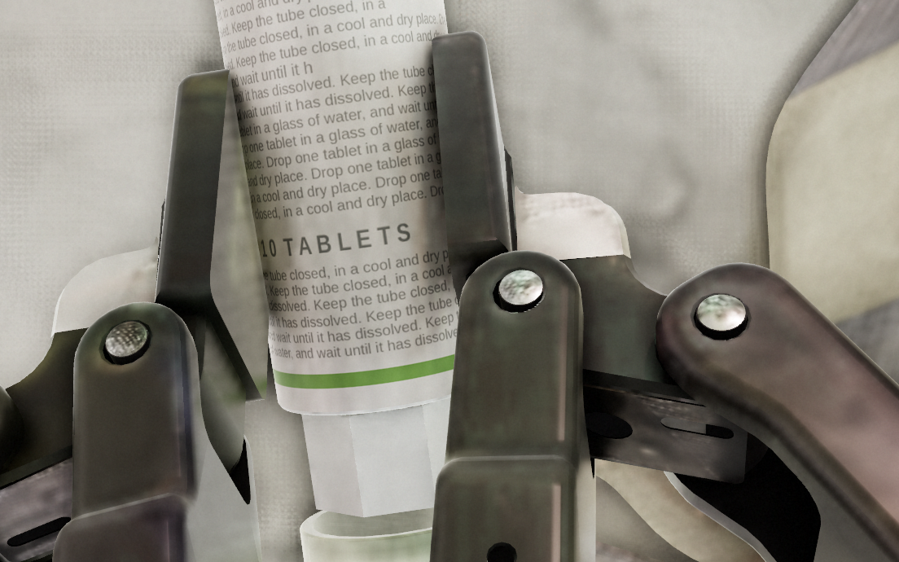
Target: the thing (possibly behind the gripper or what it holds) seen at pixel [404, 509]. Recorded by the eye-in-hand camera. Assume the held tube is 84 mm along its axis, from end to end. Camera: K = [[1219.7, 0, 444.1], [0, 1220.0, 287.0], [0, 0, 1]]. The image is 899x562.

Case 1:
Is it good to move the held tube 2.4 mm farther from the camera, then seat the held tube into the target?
No. Swing the held tube's tail end 5° farther from the camera, pivoting on its leading end. Then make that move, and push it straight in.
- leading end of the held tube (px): [400, 487]
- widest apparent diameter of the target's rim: 187 px
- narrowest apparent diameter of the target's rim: 42 px
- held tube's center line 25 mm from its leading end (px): [373, 304]
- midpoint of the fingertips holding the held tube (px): [346, 107]
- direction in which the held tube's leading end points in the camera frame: [0.14, 0.98, 0.13]
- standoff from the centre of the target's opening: 3.5 mm
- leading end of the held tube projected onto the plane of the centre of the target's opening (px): [404, 513]
